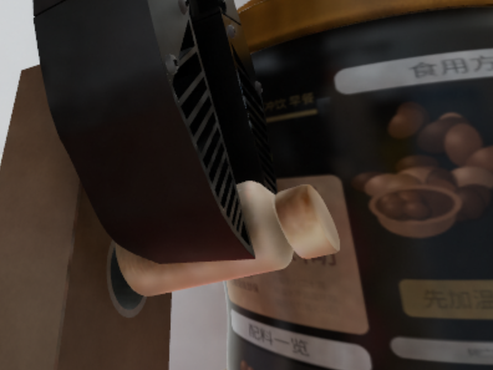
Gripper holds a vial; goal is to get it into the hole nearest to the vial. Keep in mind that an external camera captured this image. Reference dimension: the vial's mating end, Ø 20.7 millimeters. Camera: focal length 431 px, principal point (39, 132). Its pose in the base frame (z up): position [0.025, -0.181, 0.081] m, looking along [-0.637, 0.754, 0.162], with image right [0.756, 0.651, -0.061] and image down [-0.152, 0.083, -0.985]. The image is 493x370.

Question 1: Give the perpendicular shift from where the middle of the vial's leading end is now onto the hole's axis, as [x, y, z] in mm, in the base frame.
[0.0, 6.3, -4.5]

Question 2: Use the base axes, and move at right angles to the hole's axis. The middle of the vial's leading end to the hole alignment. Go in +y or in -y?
+y

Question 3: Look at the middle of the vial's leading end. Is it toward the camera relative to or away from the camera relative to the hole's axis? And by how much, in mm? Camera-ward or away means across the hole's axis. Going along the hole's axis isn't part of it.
toward, 7 mm

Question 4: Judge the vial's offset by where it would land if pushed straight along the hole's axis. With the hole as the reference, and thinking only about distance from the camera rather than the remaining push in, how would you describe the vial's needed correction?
Further from the camera

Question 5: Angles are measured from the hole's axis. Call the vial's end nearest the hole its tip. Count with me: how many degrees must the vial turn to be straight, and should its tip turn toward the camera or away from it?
4 degrees, toward the camera.

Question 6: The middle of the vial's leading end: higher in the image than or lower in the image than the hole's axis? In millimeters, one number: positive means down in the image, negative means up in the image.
-3

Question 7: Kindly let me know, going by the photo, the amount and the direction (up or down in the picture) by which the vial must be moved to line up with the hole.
Down, 3 mm

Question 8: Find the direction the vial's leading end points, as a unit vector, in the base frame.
[-0.97, 0.02, -0.25]

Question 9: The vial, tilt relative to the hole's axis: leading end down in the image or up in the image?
down

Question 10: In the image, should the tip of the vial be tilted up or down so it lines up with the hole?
up
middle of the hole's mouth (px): (129, 270)
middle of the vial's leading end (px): (134, 258)
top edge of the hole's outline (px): (129, 233)
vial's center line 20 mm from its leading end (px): (200, 241)
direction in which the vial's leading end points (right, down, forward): [-0.70, 0.39, 0.59]
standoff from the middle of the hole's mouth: 6 mm
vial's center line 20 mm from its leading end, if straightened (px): (205, 261)
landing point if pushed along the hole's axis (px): (117, 258)
